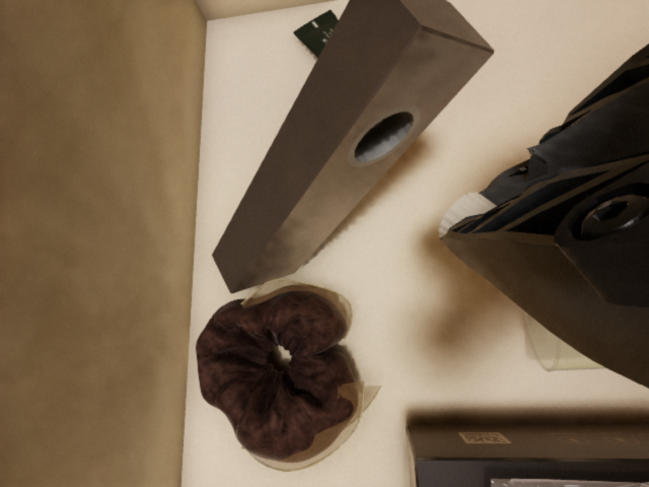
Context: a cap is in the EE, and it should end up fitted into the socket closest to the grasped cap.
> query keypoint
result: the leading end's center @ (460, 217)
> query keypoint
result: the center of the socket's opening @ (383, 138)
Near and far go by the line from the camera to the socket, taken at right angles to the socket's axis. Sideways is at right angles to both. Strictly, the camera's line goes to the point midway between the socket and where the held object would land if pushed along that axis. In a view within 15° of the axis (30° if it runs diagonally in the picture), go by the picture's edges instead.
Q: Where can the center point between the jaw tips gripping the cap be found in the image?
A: (465, 221)
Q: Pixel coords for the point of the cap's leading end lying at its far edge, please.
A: (470, 227)
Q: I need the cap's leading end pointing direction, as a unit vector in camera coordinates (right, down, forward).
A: [-0.51, -0.56, 0.66]
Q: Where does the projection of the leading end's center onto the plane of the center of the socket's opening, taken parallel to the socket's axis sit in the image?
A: (402, 140)
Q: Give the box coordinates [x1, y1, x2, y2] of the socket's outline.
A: [354, 111, 413, 162]
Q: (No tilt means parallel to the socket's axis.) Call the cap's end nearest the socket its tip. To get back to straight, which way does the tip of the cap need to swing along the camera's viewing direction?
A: Toward the camera
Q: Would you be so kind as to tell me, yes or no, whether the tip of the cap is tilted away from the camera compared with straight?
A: Yes
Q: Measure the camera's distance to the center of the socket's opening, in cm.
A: 10.4 cm
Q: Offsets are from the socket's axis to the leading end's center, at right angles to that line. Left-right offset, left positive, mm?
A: -3.8 mm
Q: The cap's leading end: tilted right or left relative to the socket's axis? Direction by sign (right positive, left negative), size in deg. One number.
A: -16
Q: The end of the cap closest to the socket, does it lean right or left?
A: It leans left.
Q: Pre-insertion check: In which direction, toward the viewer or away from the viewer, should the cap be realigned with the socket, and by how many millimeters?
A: Toward the viewer, 8.8 mm
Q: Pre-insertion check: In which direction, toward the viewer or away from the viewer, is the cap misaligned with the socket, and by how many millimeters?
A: Away from the viewer, 8.8 mm
